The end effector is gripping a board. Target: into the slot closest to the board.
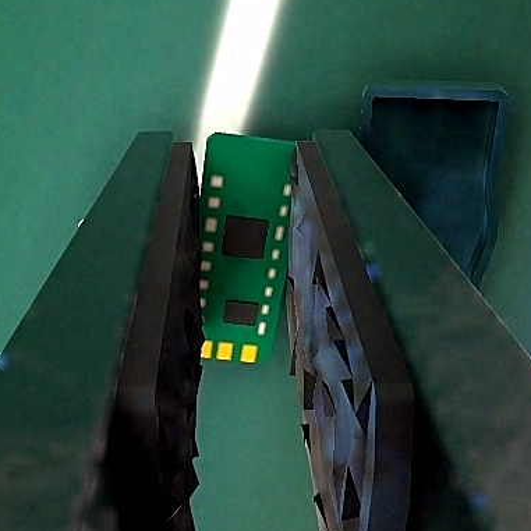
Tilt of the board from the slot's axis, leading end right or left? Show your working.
Leading end at (240, 254)
10 mm back along its center line: (242, 300)
If it were straight, that would be at (222, 297)
The difference has a component of 19.8 px right
At about 9.64 px/mm, that's 19.8 / 9.64 = 2.1 mm
Its back end leans asin(2.1 / 10) = 12° that way, so its leading end points left
=> Left
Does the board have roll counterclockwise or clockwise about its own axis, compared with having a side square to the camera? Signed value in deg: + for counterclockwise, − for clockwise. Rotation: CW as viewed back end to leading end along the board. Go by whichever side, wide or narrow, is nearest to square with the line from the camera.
-10
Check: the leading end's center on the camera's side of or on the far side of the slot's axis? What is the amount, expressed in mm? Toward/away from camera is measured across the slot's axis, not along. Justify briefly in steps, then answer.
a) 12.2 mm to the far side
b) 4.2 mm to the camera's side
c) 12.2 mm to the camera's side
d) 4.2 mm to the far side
Leading end at (240, 254), slot at (419, 231)
Gap along the axis ≈ 4.7 mm
Pushed straight in, it lands at (247, 237)
Its miss has a component of 32.0 px away from the camera
Scale that way ≈ 7.64 px/mm
Offset = 32.0 / 7.64 = 4.2 mm
=> d
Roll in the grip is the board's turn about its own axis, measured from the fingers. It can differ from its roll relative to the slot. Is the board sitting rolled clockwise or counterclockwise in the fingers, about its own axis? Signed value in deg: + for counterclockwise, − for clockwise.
-8
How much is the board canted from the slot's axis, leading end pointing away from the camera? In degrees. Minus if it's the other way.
-1
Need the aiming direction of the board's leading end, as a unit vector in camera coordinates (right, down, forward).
[-0.02, -0.46, 0.89]
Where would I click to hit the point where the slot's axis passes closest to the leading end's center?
(421, 249)
